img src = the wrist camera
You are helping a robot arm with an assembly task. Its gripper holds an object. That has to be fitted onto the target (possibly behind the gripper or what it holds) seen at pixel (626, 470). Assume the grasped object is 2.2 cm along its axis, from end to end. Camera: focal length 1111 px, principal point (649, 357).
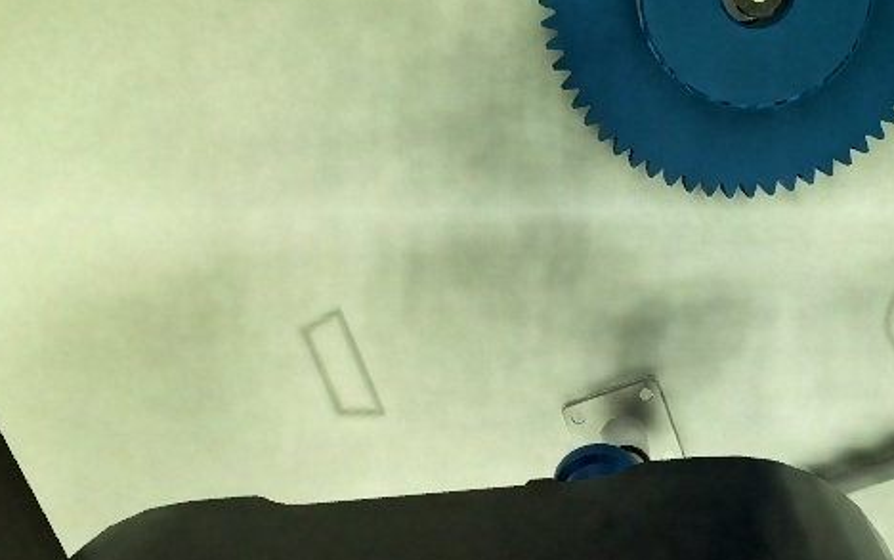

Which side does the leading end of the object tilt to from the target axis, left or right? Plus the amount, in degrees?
1° right
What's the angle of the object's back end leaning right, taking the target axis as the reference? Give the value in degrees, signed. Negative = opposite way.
-1
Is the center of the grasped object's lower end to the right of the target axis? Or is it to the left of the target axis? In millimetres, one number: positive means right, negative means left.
-4.4
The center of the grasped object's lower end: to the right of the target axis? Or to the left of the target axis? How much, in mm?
4.4 mm left
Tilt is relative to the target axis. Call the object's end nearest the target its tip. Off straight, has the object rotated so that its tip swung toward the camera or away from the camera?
Toward the camera
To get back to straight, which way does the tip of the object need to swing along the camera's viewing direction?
Away from the camera
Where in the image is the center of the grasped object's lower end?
(599, 483)
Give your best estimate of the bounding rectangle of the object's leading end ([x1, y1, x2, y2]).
[552, 441, 646, 523]
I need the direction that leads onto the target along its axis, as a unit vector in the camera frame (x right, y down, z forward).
[-0.05, -0.27, 0.96]
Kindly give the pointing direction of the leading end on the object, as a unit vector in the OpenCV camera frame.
[-0.03, -0.38, 0.92]
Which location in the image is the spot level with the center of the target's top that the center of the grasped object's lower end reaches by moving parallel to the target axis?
(599, 472)
